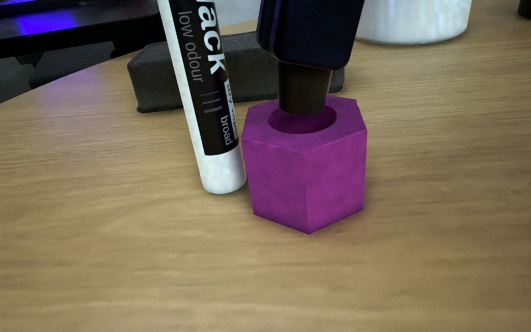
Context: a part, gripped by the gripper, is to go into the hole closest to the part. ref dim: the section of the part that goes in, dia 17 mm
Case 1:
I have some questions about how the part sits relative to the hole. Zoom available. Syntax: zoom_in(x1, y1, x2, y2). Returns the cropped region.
zoom_in(240, 30, 360, 150)
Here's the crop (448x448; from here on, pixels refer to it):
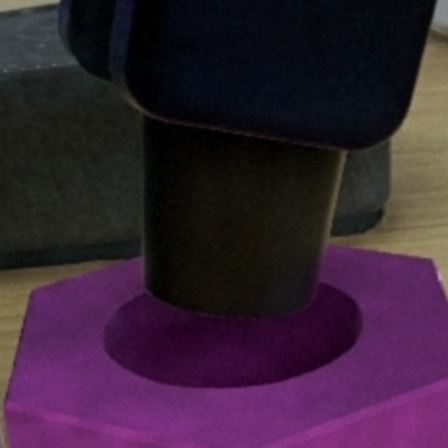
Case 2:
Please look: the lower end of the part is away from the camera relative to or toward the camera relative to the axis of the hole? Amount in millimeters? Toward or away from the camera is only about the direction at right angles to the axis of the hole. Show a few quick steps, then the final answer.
Lower end at [228, 290], hole at [231, 325]
Gap along the axis ≈ 3.2 mm
Pushed straight in, it lands at [230, 323]
Its miss has a component of 2.1 px away from the camera
Scale that way ≈ 5.04 px/mm
Offset = 2.1 / 5.04 = 0.4 mm
=> Away, 0.4 mm
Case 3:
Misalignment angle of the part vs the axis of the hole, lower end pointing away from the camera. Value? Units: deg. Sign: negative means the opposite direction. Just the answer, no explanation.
-6
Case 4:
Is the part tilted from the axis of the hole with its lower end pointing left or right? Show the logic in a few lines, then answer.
Lower end at [228, 290]
10 mm back along its center line: [240, 175]
If it were straight, that would be at [222, 179]
The difference has a component of 18.3 px right
At about 12.07 px/mm, that's 18.3 / 12.07 = 1.5 mm
Its tail end leans asin(1.5 / 10) = 9° that way, so its lower end points left
=> Left
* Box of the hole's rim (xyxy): [103, 271, 362, 388]
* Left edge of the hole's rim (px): [102, 335]
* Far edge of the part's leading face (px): [225, 263]
